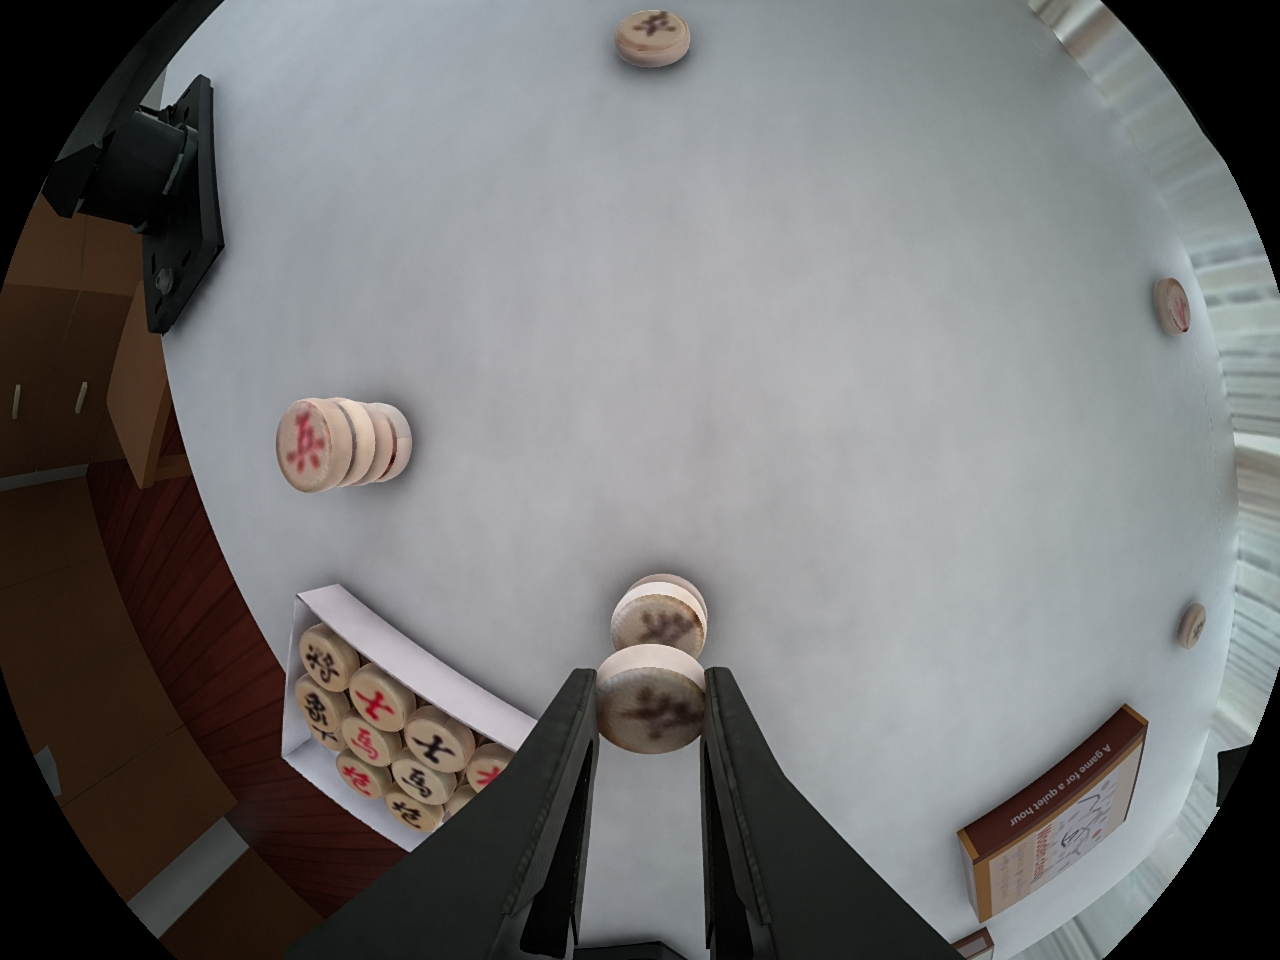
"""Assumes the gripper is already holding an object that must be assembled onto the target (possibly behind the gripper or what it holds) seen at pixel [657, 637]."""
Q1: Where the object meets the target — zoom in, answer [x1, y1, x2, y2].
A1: [510, 480, 770, 740]
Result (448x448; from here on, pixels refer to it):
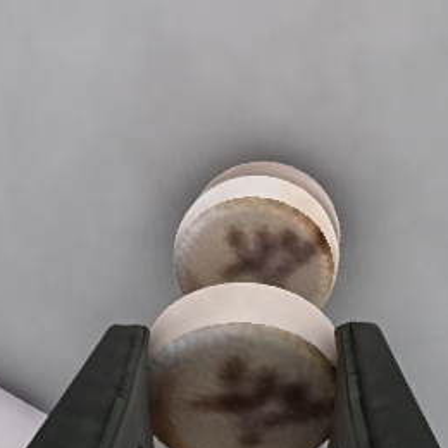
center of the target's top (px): [253, 271]
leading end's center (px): [243, 358]
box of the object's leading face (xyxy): [144, 277, 341, 429]
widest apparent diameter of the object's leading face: 197 px
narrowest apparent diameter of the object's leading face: 152 px
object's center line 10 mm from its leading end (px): [241, 406]
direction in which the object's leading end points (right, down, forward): [0.05, -0.20, 0.98]
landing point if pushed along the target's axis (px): [255, 280]
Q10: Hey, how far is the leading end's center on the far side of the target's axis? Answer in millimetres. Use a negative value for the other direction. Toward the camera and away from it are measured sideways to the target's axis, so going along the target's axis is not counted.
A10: 1.7
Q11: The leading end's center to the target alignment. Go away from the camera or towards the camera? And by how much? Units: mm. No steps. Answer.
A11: 1.7 mm towards
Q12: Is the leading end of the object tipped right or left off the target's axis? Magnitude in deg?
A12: 4 degrees left
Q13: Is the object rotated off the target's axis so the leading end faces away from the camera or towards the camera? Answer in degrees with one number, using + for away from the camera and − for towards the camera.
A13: -3
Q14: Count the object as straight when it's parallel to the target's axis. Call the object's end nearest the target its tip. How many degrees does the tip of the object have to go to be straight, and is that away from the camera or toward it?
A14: 3°, away from the camera
